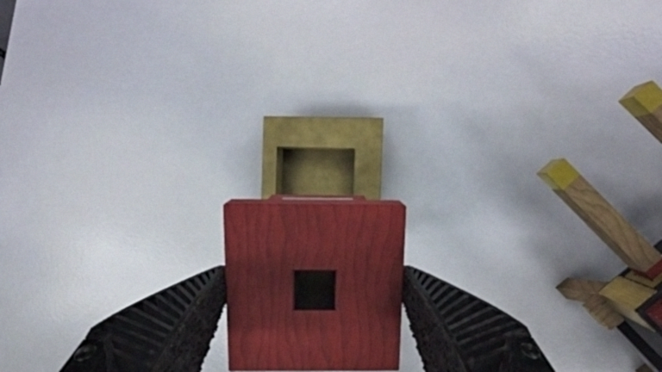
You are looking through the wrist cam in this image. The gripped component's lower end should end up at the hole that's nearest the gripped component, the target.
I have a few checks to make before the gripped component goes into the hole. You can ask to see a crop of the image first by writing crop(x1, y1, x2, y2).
crop(160, 90, 420, 350)
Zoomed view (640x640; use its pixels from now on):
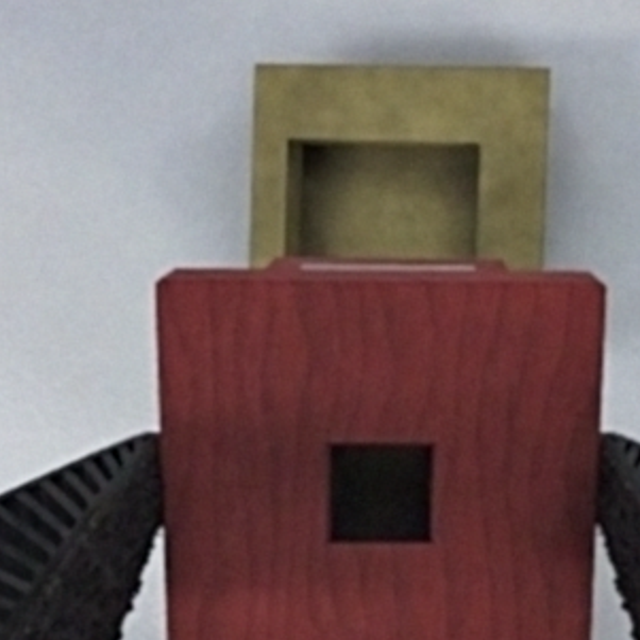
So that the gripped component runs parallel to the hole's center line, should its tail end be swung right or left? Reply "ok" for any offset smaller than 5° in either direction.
left
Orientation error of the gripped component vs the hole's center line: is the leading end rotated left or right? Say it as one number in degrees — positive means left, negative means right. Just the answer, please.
+7.5
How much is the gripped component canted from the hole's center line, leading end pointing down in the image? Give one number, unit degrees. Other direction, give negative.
-6.9
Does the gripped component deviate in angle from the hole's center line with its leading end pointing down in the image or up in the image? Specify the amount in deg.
6.9° up
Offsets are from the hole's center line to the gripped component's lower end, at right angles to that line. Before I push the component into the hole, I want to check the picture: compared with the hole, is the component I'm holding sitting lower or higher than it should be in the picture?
lower
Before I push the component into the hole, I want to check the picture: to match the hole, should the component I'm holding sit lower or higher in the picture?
higher
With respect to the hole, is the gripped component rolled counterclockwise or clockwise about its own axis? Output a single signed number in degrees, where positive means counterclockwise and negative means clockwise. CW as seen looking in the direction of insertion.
+0.9
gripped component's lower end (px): (388, 369)
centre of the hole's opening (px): (379, 238)
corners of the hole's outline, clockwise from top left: (287, 138), (480, 142), (473, 339), (281, 330)
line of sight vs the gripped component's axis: 17.2°
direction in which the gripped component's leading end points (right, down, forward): [-0.02, -0.14, 0.99]
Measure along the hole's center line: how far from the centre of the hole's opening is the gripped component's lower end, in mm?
Hard to tell from nearly end-on: about 26 to 51 mm. A look from the side would help.
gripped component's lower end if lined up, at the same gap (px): (352, 242)
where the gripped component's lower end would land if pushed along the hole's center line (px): (409, 343)
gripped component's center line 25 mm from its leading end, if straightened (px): (370, 390)
